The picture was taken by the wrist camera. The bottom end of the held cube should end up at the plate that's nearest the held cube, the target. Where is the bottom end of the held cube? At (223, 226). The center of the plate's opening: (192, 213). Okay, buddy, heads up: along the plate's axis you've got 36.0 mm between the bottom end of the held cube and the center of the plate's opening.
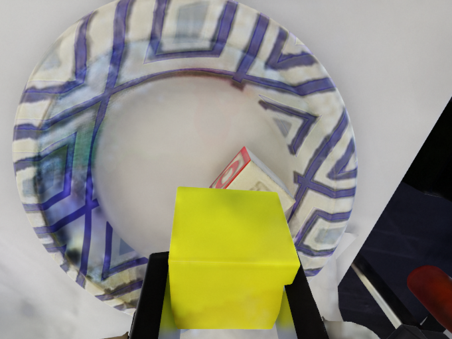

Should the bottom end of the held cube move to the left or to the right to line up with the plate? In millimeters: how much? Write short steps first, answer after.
Leading end at (223, 226), plate at (192, 213)
Gap along the axis ≈ 36.0 mm
Pushed straight in, it lands at (221, 189)
Its miss has a component of 27.7 px to the right
Scale that way ≈ 2.24 px/mm
Offset = 27.7 / 2.24 = 12.4 mm
So: Left, 12.4 mm

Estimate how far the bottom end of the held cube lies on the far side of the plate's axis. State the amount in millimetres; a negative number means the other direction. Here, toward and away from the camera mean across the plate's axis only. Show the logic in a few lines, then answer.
Leading end at (223, 226), plate at (192, 213)
Gap along the axis ≈ 36.0 mm
Pushed straight in, it lands at (221, 189)
Its miss has a component of 26.3 px nearer to the camera
Scale that way ≈ 2.11 px/mm
Offset = 26.3 / 2.11 = 12.5 mm
So: -12.5

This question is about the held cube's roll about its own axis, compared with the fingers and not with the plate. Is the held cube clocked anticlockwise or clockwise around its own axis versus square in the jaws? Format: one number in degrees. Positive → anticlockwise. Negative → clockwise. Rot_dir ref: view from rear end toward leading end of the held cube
-8

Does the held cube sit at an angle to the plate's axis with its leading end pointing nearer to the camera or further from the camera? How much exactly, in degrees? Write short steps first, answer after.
If it were straight, the held cube would be seen about 27° from end-on
It's seen about 41° from end-on
Its rear end leans 41 - 27 = 14° further from the camera, so its leading end points nearer to the camera
So: Nearer, 14°

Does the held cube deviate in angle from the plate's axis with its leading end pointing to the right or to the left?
Left

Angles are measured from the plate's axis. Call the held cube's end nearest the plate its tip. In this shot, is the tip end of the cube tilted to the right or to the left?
It's tilted to the left.

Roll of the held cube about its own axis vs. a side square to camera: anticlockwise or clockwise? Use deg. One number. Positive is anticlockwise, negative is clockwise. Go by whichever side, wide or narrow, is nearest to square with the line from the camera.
-9
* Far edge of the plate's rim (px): (188, 314)
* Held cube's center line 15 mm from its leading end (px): (226, 260)
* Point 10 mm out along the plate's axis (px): (190, 223)
